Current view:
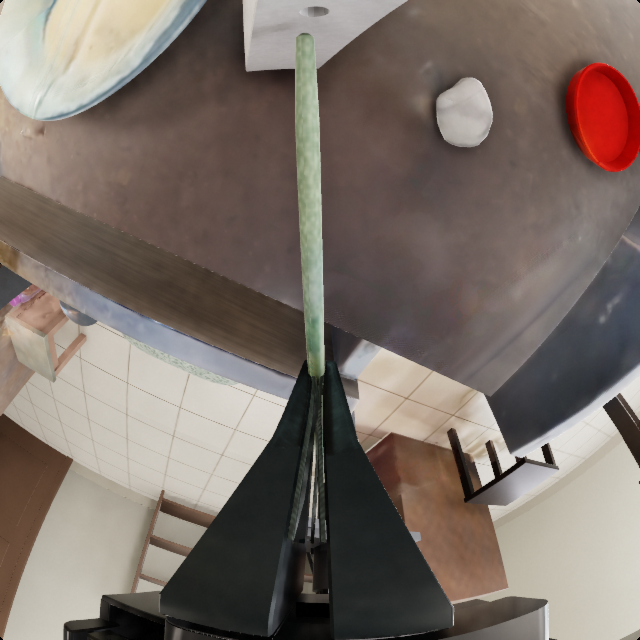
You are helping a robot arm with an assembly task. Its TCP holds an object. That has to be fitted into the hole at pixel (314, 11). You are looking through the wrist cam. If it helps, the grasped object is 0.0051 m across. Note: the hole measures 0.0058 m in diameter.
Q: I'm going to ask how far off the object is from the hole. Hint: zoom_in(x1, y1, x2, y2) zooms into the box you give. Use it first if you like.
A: zoom_in(180, 0, 380, 200)
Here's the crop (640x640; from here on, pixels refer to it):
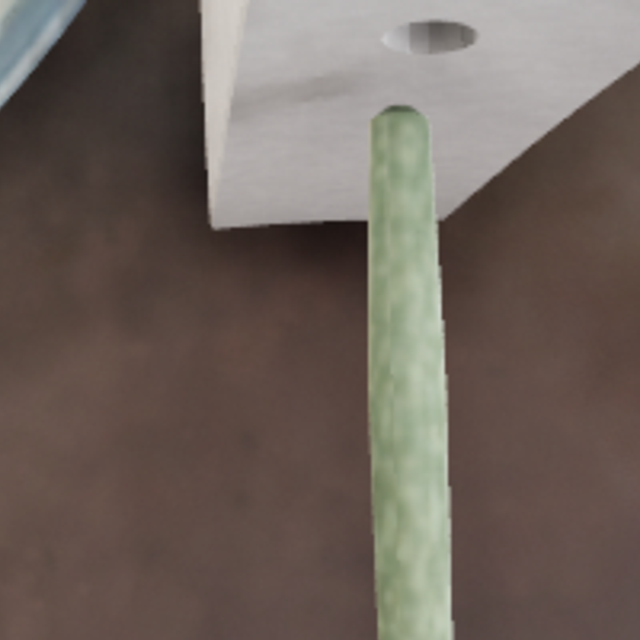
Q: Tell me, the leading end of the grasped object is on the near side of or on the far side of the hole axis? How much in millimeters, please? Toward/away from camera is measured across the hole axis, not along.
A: Far side, 6 mm
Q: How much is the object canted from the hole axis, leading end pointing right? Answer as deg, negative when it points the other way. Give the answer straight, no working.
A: 1.2
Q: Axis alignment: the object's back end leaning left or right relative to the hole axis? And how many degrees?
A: Left, 1.2°
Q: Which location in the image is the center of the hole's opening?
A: (430, 37)
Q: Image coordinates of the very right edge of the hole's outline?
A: (479, 36)
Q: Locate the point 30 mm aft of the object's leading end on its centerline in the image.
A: (411, 512)
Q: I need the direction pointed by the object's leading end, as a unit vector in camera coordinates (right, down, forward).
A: [-0.02, -0.84, -0.53]
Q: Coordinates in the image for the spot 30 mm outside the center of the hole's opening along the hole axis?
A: (452, 465)
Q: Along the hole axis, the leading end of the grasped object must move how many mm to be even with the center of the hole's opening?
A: 3 mm
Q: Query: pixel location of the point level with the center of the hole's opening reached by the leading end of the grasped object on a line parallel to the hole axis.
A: (397, 69)
